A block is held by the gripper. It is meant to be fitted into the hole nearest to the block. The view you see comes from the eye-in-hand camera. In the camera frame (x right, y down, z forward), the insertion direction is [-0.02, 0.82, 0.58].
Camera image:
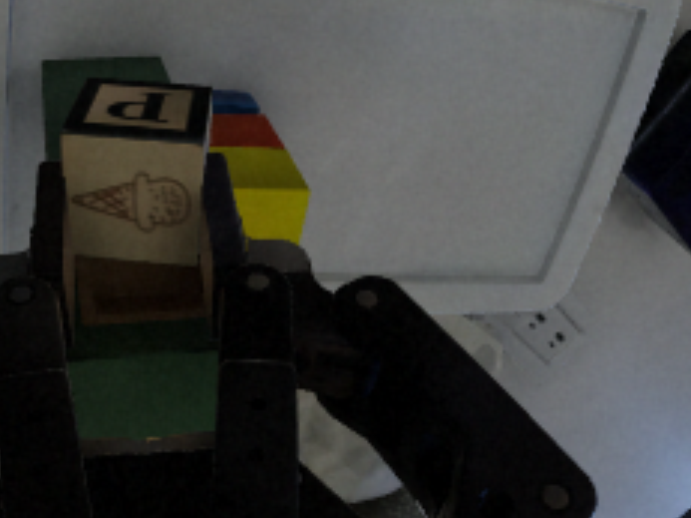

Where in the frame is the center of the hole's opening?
(155, 272)
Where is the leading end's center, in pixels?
(139, 227)
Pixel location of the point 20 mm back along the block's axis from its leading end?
(141, 151)
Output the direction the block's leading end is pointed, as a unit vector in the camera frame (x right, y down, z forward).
[-0.02, 0.81, 0.58]
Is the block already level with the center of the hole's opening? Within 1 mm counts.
no
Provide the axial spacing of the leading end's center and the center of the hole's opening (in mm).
13.0
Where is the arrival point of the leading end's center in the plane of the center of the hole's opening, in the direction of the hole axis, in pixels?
(138, 272)
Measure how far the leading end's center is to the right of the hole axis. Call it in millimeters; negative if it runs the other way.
-4.0
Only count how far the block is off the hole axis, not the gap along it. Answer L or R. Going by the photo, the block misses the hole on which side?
L
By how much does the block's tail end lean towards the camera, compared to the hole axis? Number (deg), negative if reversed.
0
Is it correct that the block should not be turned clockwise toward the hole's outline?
Yes
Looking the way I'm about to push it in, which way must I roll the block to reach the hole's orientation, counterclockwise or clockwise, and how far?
Counterclockwise, 16°.
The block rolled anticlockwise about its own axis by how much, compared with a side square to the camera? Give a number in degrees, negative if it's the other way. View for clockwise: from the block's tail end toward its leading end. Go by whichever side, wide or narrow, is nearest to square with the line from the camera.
-8
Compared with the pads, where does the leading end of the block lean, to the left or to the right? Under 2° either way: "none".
left
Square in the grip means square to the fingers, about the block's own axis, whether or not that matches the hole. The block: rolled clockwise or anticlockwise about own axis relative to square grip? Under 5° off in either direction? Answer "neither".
clockwise
